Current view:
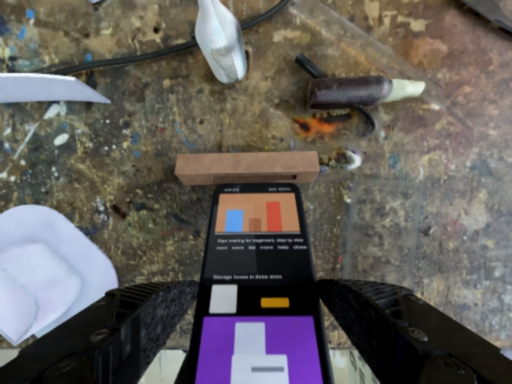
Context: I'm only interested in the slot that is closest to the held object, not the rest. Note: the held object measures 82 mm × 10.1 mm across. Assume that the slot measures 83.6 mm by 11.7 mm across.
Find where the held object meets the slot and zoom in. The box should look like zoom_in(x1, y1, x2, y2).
zoom_in(100, 104, 380, 384)
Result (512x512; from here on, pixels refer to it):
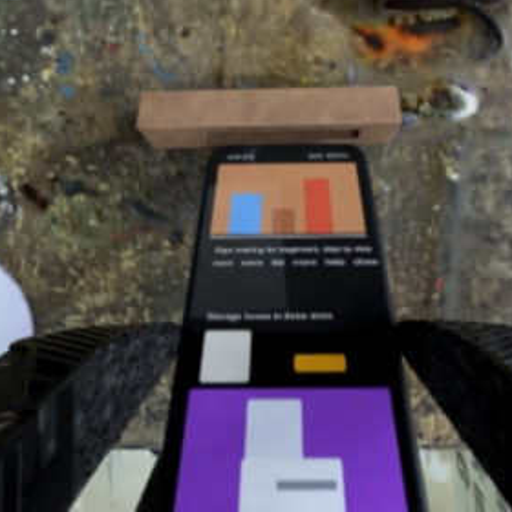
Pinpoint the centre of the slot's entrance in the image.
x=282, y=135
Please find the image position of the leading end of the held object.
x=287, y=148
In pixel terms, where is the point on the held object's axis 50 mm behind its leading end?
x=287, y=237
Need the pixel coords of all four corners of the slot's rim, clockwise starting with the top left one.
x=202, y=132, x=361, y=129, x=357, y=138, x=207, y=141
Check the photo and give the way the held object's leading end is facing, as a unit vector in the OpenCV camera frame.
[0.00, -0.82, 0.57]
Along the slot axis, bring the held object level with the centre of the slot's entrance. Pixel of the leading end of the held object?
x=286, y=136
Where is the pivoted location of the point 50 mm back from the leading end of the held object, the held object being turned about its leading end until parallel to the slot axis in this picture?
x=288, y=243
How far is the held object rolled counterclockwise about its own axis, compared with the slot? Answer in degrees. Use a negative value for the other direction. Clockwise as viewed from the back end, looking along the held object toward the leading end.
0
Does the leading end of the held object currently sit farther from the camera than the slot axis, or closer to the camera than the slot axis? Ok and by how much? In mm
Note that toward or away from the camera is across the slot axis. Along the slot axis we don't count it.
Unclear from this view: probably between 7.0 mm closer and 3.0 mm farther. A closer look or another angle would help.
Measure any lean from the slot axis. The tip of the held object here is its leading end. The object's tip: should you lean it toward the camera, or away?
toward
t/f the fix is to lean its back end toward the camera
false
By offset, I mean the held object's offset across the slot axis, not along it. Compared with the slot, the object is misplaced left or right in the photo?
Right
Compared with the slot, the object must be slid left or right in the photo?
Left
